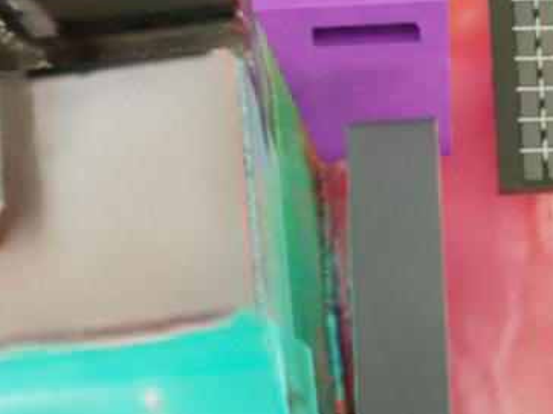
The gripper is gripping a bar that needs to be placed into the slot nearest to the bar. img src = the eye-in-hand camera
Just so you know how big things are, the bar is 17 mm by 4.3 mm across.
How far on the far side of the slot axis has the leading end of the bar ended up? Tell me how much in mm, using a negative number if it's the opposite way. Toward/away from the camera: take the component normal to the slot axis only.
+8.3
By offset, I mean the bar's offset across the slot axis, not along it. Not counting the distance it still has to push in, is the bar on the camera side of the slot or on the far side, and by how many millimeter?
On the far side, 8.3 mm.
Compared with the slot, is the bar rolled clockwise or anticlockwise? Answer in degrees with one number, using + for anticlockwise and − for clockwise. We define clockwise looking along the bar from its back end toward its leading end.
+1
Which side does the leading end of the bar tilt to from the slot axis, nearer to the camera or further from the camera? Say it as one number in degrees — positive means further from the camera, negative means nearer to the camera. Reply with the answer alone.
+1
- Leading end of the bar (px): (391, 121)
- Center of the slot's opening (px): (365, 34)
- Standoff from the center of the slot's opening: 12.4 mm
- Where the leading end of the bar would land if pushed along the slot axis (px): (389, 56)
